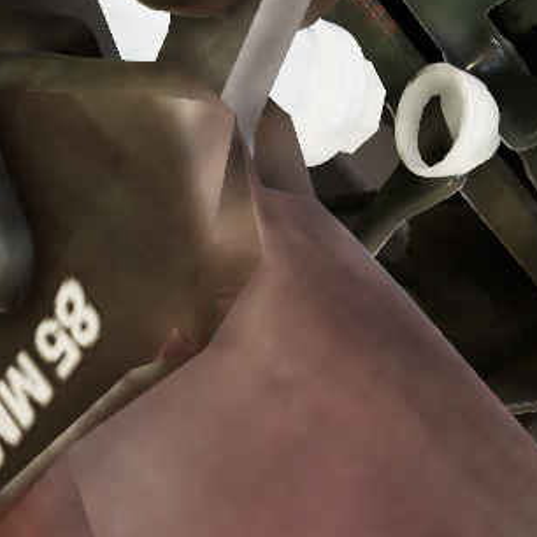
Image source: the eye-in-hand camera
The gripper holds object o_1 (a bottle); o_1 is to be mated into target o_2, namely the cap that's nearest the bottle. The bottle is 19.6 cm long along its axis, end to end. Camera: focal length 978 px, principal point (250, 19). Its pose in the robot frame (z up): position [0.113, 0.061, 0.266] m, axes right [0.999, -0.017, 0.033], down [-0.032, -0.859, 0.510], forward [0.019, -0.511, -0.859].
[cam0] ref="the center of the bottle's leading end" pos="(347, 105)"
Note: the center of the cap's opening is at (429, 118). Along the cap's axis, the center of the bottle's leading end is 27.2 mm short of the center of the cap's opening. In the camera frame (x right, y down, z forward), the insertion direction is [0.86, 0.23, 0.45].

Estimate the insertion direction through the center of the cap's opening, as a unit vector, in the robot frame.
[0.86, -0.44, -0.25]
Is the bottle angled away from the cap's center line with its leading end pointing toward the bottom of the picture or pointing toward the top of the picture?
down
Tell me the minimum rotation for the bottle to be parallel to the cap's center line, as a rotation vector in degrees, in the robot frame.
[-2, -9, 9]
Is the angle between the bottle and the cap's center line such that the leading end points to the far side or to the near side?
far side
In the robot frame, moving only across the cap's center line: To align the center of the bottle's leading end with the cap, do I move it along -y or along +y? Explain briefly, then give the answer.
Move toward the bottom of the picture ≈ -1.5 mm, along [-0.25, -0.80, 0.54]
Move to the far side ≈ -0.2 mm, along [-0.44, -0.40, -0.80]
y: -1.5 × -0.8 + -0.2 × -0.4 = 1.3 mm
So: +y
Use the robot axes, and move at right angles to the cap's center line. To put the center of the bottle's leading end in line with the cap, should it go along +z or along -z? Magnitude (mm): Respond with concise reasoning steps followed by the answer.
Move toward the bottom of the picture ≈ -1.5 mm, along [-0.25, -0.80, 0.54]
Move to the far side ≈ -0.2 mm, along [-0.44, -0.40, -0.80]
z: -1.5 × 0.54 + -0.2 × -0.8 = -0.6 mm
So: -z, 0.6 mm
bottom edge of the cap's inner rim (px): (418, 167)
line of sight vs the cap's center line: 52°
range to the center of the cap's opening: 27.7 cm
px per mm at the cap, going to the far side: 2.3
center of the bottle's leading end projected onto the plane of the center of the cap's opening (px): (427, 123)
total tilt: 13°
